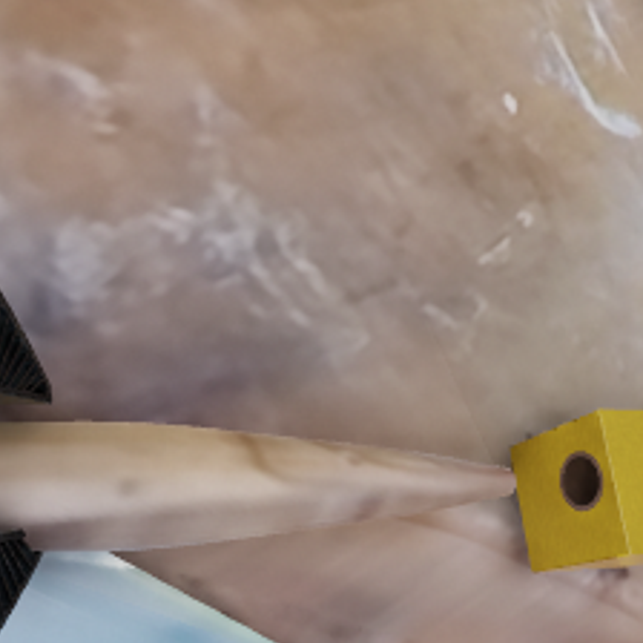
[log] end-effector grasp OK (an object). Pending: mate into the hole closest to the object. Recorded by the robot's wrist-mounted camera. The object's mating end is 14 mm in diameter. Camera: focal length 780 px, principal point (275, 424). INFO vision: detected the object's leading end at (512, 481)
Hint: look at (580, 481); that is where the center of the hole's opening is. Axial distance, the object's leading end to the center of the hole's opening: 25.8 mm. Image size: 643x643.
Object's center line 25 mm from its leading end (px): (444, 482)
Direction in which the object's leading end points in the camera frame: [0.93, 0.02, 0.37]
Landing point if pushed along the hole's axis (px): (577, 480)

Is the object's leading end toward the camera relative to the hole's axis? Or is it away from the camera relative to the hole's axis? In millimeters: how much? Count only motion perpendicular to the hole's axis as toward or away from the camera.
Away, 1.7 mm
